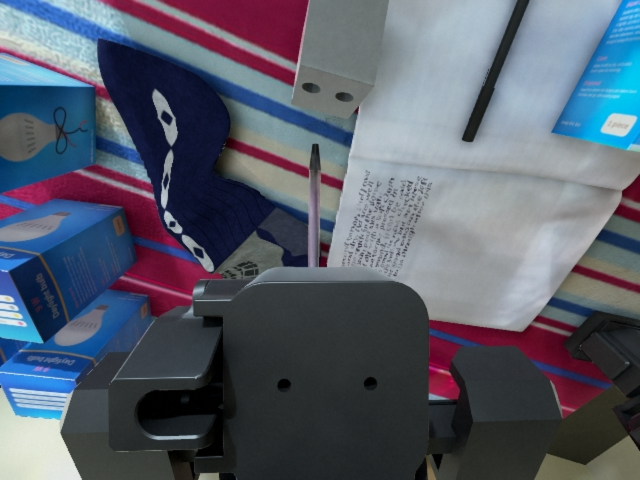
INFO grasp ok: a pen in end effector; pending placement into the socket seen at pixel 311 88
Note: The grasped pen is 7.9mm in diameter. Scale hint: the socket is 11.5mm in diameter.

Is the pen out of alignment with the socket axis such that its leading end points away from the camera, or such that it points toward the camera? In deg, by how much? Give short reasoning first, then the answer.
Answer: If it were straight, the pen would be seen about 72° from end-on
It's seen about 82° from end-on
Its back end leans 82 - 72 = 10° away from the camera, so its leading end points toward the camera
Answer: Toward, 10 degrees
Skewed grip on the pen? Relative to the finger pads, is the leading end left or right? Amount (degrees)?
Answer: Right, 1 degree
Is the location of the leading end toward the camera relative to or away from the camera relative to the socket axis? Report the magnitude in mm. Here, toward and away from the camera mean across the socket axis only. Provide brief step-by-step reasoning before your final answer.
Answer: Leading end at (315, 142), socket at (311, 88)
Gap along the axis ≈ 29.3 mm
Pushed straight in, it lands at (323, 95)
Its miss has a component of 5.0 px away from the camera
Scale that way ≈ 0.81 px/mm
Offset = 5.0 / 0.81 = 6.2 mm
Answer: Away, 6.2 mm
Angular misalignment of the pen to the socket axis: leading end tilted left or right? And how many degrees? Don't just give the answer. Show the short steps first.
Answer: Leading end at (315, 142)
50 mm back along its center line: (314, 221)
If it were straight, that would be at (302, 220)
The difference has a component of 12.1 px right
At about 1.54 px/mm, that's 12.1 / 1.54 = 7.9 mm
Its back end leans asin(7.9 / 50) = 9° that way, so its leading end points left
Answer: Left, 9 degrees
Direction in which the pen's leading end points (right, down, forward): [0.02, -0.98, -0.20]
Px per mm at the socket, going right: 1.7
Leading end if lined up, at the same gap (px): (303, 136)
